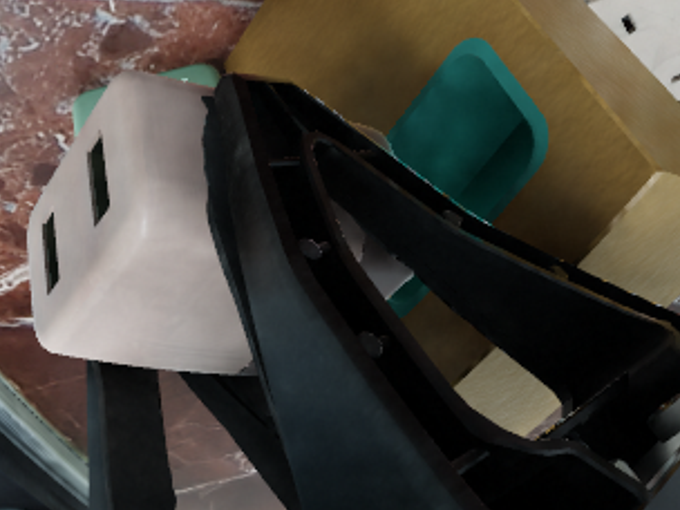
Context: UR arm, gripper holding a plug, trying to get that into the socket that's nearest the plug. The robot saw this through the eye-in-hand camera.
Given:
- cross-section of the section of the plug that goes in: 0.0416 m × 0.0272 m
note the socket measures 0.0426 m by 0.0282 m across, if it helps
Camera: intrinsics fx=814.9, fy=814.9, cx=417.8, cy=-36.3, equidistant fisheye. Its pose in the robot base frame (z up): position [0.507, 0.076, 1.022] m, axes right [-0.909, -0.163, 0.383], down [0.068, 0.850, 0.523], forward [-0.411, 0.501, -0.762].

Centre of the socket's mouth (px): (431, 179)
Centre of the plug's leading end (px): (409, 265)
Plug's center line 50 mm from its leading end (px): (145, 229)
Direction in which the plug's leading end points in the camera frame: [0.72, 0.32, 0.62]
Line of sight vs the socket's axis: 47.6°

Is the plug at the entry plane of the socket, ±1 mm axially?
Yes
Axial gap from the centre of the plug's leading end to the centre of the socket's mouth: 0 mm
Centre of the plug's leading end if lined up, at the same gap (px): (430, 179)
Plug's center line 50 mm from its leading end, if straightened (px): (143, 220)
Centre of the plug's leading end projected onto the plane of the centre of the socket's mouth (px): (410, 265)

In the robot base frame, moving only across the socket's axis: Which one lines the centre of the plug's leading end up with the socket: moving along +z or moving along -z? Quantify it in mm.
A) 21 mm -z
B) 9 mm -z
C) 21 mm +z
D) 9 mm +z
B

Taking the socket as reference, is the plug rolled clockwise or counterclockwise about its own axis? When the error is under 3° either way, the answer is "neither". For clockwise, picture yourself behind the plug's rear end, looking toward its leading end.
Clockwise

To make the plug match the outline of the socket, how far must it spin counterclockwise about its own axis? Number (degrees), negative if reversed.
6.7

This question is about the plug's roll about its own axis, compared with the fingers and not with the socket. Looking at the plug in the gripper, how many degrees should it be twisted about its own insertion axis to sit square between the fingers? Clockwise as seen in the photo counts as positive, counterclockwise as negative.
-1.9°

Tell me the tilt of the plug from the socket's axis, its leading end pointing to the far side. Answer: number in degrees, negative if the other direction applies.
1.2

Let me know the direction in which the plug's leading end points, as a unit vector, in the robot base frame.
[-0.89, 0.46, -0.03]

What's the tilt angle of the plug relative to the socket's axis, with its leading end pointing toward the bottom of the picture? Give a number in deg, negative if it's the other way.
-1.2

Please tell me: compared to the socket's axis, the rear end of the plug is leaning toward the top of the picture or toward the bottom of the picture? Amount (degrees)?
Down, 1.2°

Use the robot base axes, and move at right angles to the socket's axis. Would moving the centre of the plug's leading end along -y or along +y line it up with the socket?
-y

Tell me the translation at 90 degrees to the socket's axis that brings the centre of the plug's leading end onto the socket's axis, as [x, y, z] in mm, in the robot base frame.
[-5.9, -11.2, -9.2]
